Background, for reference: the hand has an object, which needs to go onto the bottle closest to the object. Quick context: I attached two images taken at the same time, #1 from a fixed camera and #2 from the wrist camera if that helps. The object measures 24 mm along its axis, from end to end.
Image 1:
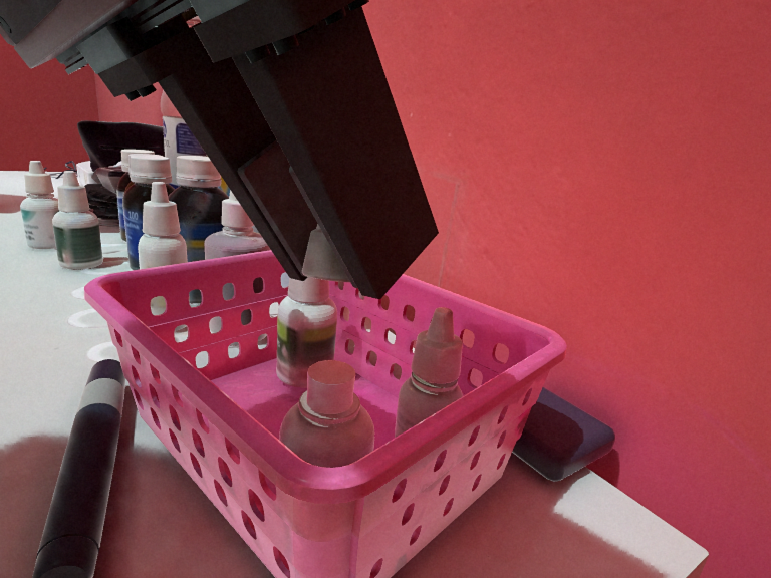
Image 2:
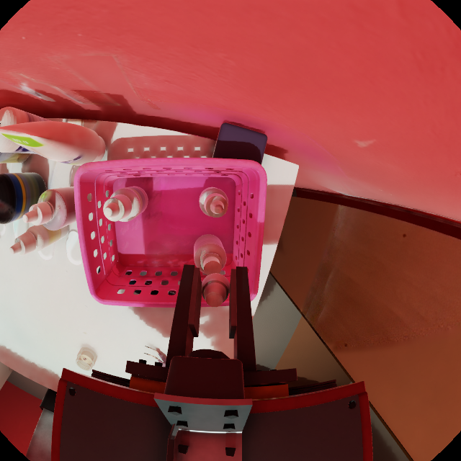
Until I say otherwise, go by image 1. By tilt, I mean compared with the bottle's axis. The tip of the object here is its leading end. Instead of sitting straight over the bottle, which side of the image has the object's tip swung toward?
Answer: Left
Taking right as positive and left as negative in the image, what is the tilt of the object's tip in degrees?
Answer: -3°
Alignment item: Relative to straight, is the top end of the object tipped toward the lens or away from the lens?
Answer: The top end is tipped 13° away from the lens.
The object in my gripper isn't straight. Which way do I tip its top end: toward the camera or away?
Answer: Toward the camera.
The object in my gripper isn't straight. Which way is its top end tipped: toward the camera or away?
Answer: Away from the camera.
